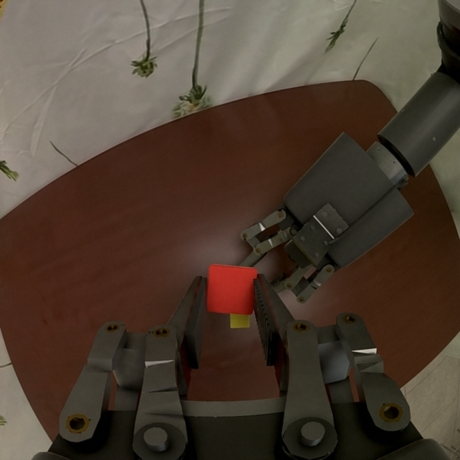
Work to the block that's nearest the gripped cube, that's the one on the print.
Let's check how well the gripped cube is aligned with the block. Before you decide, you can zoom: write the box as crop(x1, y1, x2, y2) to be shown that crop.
crop(170, 220, 300, 350)
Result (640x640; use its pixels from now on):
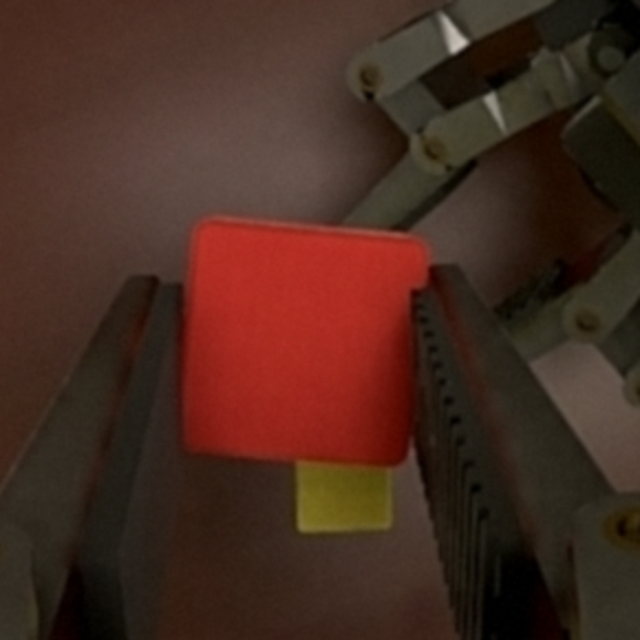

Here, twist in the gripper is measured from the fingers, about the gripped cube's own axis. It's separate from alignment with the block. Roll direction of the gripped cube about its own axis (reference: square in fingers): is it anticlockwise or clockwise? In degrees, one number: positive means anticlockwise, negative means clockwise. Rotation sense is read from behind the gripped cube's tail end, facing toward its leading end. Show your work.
Across its leading end, its midline runs from (193, 321) to (408, 341)
Square in the fingers, that would run from (193, 335) to (408, 327)
So it's rolled about 7° clockwise
Answer: -7

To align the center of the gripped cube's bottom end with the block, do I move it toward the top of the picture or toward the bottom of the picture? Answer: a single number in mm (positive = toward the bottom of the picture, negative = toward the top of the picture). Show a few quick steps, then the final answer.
Leading end at (300, 332), block at (342, 436)
Gap along the axis ≈ 2.2 mm
Pushed straight on, it lands at (301, 331)
Its miss has a component of 105.2 px toward the top of the picture
Scale that way ≈ 7.05 px/mm
Offset = 105.2 / 7.05 = 14.9 mm
Answer: 14.9

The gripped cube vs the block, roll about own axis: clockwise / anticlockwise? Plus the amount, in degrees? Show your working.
Across its leading end, its midline runs from (193, 321) to (408, 341)
Matched to the block, that would run from (193, 335) to (408, 327)
So it's rolled about 7° clockwise
Answer: 7° clockwise

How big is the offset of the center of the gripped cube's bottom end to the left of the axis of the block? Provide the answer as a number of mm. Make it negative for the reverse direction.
5.8

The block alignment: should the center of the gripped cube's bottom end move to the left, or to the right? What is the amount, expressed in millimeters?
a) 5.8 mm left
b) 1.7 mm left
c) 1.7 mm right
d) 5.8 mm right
d

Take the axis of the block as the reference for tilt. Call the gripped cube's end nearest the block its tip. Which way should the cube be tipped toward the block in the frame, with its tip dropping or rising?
dropping

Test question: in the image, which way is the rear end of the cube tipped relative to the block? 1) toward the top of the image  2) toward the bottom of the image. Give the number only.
2

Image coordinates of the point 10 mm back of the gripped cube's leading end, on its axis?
(301, 341)

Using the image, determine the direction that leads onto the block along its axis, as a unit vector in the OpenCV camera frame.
[0.01, 0.19, 0.98]

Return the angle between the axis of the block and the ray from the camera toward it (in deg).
9

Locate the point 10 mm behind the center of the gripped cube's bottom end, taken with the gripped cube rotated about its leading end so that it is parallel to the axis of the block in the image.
(300, 337)
